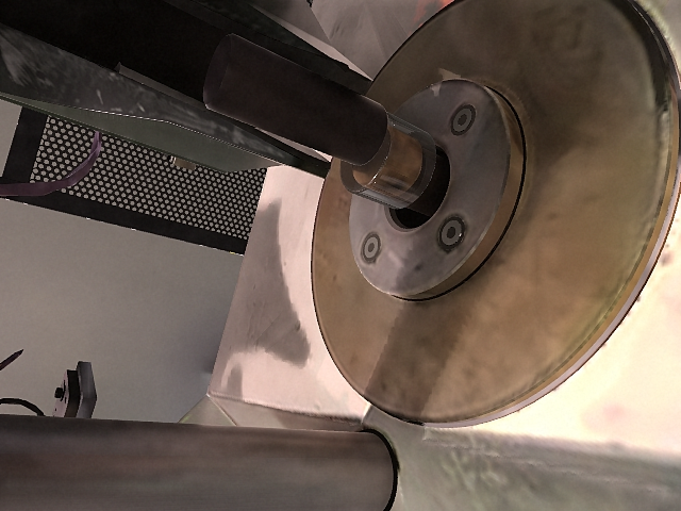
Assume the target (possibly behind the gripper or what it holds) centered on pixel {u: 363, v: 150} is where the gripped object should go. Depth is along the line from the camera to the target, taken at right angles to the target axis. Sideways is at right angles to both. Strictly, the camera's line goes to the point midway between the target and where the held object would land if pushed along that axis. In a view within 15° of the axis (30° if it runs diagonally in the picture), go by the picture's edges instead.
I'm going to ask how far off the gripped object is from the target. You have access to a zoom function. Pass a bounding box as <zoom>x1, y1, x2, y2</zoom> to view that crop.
<zoom>180, 0, 450, 270</zoom>
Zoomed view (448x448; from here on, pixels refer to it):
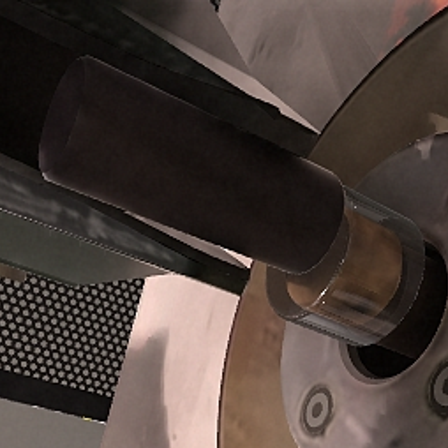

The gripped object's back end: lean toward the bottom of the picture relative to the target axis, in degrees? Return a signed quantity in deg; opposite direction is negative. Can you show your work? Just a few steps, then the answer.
Leading end at (312, 224)
30 mm back along its center line: (154, 156)
If it were straight, that would be at (156, 152)
The difference has a component of 4.7 px toward the bottom of the picture
At about 6.88 px/mm, that's 4.7 / 6.88 = 0.7 mm
Its back end leans asin(0.7 / 30) = 1° that way, so its leading end points toward the top of the picture
Answer: 1

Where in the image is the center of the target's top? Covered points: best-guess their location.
(304, 249)

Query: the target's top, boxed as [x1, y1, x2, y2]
[262, 181, 351, 317]

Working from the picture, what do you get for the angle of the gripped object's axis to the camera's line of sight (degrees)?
59°

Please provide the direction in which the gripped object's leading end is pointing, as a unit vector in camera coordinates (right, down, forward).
[0.82, 0.21, 0.53]

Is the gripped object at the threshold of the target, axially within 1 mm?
yes

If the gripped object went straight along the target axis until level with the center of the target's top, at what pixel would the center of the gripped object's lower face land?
(315, 225)

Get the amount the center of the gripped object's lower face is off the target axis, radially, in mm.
4.4 mm
